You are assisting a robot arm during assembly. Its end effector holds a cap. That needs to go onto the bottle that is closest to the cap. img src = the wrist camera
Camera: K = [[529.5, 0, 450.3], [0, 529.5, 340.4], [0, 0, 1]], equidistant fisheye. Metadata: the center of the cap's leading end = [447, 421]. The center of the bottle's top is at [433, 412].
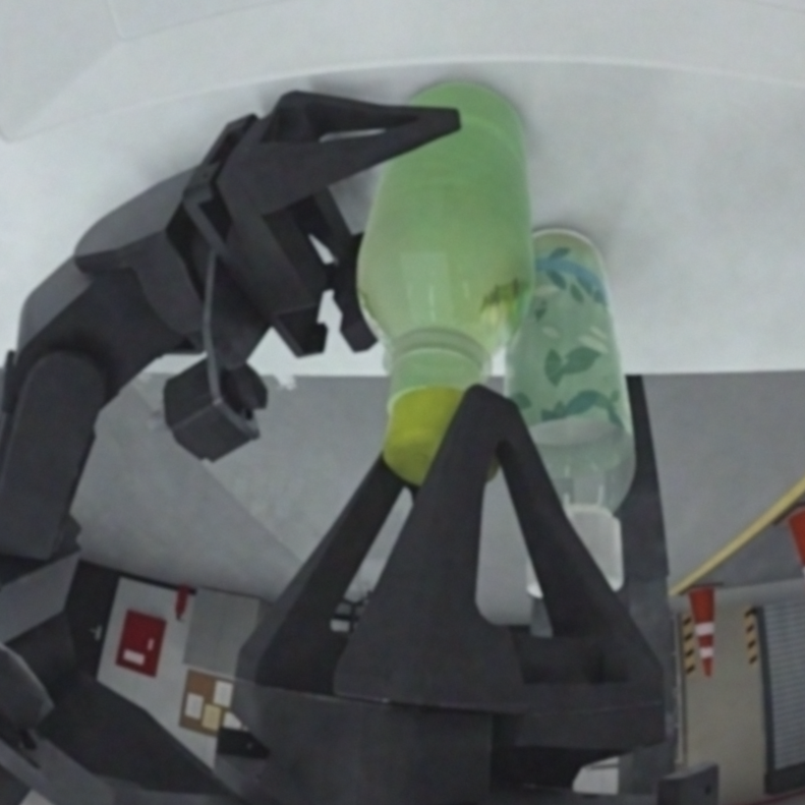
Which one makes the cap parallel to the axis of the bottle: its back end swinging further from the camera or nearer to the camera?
Further
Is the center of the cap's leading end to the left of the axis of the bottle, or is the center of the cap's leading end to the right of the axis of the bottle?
Right
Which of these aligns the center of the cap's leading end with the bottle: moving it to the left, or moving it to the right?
Left
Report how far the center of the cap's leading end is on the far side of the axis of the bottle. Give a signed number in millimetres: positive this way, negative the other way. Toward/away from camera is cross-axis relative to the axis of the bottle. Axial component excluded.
-5.6
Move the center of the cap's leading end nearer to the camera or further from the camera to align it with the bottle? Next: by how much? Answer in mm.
Further, 5.6 mm
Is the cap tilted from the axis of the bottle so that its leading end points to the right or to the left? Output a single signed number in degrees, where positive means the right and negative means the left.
5
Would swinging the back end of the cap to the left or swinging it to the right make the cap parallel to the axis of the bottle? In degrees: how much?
Right, 5°
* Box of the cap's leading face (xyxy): [391, 386, 504, 451]
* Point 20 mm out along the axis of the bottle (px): [426, 477]
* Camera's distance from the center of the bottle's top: 14.8 cm
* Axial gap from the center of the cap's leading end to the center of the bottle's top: 5.8 mm
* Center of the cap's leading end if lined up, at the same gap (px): [431, 430]
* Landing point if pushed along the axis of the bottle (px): [449, 403]
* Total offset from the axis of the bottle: 7.0 mm
